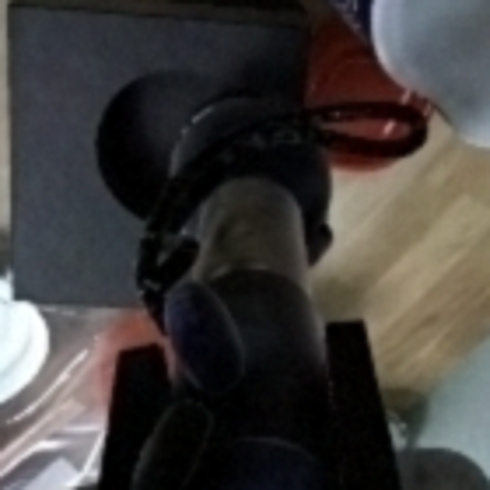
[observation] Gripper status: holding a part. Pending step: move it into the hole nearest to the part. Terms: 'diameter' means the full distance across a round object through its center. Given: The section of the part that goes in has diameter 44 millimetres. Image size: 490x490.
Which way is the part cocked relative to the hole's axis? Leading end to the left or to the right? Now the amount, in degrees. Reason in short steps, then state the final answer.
Leading end at (250, 156)
50 mm back along its center line: (251, 230)
If it were straight, that would be at (249, 221)
The difference has a component of 3.5 px to the right
At about 4.21 px/mm, that's 3.5 / 4.21 = 0.8 mm
Its tail end leans asin(0.8 / 50) = 1° that way, so its leading end points to the left
Final answer: left, 1°
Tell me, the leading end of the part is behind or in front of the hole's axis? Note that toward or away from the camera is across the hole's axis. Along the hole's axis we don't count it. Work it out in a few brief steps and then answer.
Leading end at (250, 156), hole at (179, 151)
Gap along the axis ≈ 7.4 mm
Pushed straight in, it lands at (250, 149)
Its miss has a component of 12.4 px toward the viewer
Scale that way ≈ 3.21 px/mm
Offset = 12.4 / 3.21 = 3.9 mm
Final answer: in front
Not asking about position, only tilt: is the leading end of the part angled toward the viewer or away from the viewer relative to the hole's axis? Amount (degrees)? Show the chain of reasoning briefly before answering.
Leading end at (250, 156)
50 mm back along its center line: (251, 230)
If it were straight, that would be at (249, 221)
The difference has a component of 8.4 px away from the viewer
At about 3.91 px/mm, that's 8.4 / 3.91 = 2.1 mm
Its tail end leans asin(2.1 / 50) = 2° that way, so its leading end points toward the viewer
Final answer: toward, 2°
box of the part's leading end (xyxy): [177, 86, 323, 223]
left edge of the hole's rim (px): (95, 139)
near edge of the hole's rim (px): (189, 69)
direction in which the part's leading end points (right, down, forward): [-0.02, -0.39, 0.92]
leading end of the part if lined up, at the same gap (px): (177, 159)
